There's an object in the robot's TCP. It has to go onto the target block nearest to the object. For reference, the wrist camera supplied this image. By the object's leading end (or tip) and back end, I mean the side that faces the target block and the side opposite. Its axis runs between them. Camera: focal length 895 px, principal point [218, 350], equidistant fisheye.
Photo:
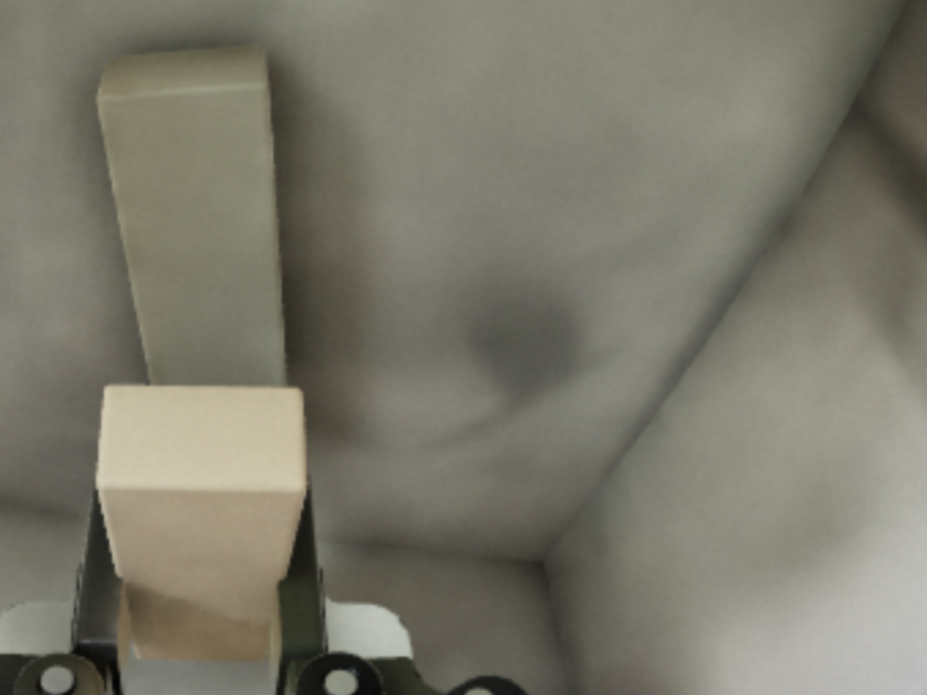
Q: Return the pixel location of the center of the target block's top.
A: [206, 292]
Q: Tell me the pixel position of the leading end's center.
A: [202, 512]
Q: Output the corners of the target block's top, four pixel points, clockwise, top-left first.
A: [92, 95], [270, 79], [290, 439], [160, 446]
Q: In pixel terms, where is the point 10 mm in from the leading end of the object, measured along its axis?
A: [201, 570]
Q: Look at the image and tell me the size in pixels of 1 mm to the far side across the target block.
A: 4.7
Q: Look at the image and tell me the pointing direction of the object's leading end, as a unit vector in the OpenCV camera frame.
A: [0.01, -0.81, 0.58]
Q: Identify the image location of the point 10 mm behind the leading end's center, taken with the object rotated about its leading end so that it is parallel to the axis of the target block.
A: [201, 563]
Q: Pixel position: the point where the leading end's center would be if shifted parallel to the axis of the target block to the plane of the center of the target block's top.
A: [204, 387]
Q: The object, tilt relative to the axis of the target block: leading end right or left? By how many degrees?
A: 0 deg
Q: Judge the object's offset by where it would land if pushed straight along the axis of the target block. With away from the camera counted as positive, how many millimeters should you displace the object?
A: -22.1 mm
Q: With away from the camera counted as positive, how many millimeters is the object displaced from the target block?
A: 22.1 mm
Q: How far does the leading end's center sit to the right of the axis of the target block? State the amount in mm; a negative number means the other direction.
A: 0.0
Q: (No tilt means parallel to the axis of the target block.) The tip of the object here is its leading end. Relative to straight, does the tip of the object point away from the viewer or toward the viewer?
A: toward
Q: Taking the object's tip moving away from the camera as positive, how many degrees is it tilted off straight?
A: -12°
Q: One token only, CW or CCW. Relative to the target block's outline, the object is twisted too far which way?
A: CW
